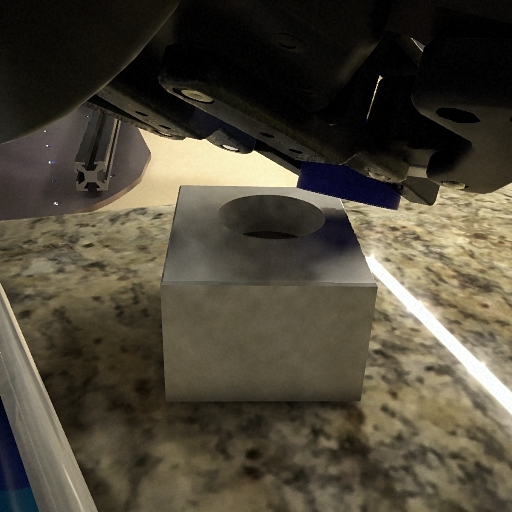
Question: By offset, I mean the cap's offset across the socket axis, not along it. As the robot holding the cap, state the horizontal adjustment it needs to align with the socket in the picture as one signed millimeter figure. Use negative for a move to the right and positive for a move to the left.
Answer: +21.7 mm

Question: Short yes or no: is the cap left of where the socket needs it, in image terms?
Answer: No

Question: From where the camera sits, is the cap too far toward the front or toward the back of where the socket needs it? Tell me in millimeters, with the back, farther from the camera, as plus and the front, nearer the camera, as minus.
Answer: -3.3 mm

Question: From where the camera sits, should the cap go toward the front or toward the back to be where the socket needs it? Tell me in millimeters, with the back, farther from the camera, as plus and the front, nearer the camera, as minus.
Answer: +3.3 mm

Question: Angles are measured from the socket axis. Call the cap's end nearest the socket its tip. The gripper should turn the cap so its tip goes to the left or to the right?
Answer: So the tip goes to the right.

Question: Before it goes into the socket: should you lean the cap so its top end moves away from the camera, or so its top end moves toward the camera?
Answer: toward
